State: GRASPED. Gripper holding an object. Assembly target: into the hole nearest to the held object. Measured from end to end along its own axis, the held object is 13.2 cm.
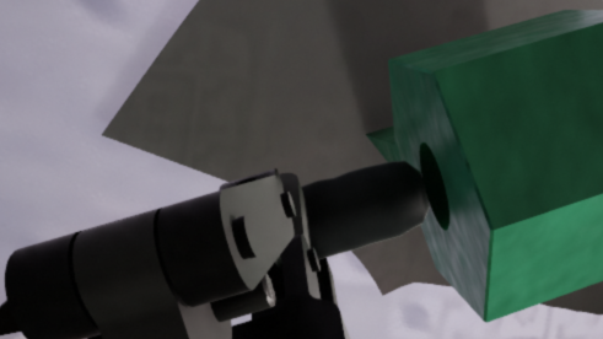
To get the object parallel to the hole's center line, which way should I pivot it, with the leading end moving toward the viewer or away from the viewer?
Away
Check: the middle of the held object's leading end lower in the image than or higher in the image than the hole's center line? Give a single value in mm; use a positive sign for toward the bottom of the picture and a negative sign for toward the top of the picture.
0.1
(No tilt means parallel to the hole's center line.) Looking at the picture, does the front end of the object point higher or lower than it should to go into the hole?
lower
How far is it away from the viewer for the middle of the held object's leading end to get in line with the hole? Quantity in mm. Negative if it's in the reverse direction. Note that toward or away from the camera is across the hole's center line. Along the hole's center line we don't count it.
-6.2
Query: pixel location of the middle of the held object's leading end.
[424, 190]
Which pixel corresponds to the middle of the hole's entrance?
[434, 187]
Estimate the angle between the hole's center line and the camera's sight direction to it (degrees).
76°
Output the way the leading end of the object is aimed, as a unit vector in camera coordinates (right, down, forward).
[0.96, -0.27, 0.05]
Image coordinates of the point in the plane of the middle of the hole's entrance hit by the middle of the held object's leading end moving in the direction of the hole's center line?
[429, 189]
